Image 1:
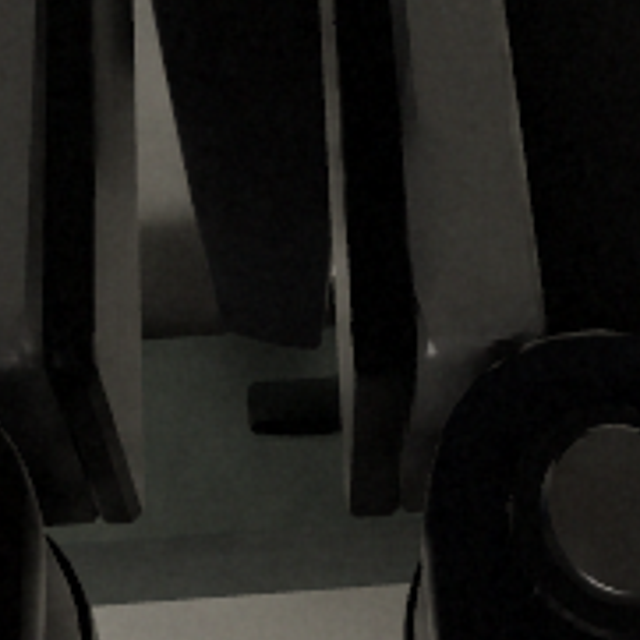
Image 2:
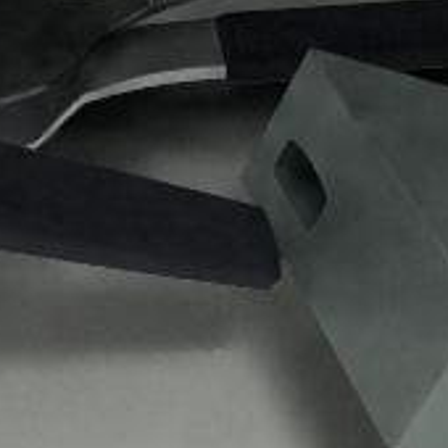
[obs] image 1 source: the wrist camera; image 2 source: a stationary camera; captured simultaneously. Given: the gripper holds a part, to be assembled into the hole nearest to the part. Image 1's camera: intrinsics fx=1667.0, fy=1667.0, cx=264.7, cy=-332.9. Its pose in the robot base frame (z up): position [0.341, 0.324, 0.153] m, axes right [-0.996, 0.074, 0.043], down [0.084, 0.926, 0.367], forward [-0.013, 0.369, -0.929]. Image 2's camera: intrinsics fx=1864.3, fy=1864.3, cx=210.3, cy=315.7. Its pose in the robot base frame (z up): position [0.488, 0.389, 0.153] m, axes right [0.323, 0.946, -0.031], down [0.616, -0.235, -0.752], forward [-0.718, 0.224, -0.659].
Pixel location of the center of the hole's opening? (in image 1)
(311, 406)

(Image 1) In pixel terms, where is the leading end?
(273, 329)

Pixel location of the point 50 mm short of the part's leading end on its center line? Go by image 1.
(256, 95)

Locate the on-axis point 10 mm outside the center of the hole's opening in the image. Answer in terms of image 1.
(310, 372)

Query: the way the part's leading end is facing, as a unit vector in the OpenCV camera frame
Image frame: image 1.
[0.03, 0.64, 0.76]

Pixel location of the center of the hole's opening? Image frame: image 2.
(300, 182)

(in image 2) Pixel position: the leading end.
(273, 249)

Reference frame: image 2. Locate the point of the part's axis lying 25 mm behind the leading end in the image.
(64, 206)

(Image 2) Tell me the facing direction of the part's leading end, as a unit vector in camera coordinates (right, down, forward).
[0.85, 0.16, 0.50]

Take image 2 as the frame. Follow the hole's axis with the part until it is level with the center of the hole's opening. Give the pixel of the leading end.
(280, 251)

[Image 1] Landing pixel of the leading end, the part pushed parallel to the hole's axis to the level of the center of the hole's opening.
(273, 332)

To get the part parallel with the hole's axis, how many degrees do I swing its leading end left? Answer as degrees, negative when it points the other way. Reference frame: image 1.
+0.2

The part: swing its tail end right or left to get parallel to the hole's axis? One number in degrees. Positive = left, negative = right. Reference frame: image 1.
-0.2

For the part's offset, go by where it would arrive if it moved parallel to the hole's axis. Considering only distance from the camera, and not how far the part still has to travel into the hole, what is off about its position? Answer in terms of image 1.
It is too far from the camera

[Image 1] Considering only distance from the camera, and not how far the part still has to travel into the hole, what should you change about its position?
Move it closer to the camera

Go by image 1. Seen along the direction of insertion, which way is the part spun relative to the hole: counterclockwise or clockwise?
It's spun clockwise.

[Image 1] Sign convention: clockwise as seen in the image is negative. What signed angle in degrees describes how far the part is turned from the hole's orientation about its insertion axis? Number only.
-15.8

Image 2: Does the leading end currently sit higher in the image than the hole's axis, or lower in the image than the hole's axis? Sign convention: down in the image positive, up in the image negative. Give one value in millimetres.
+8

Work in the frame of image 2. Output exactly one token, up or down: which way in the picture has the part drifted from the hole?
down
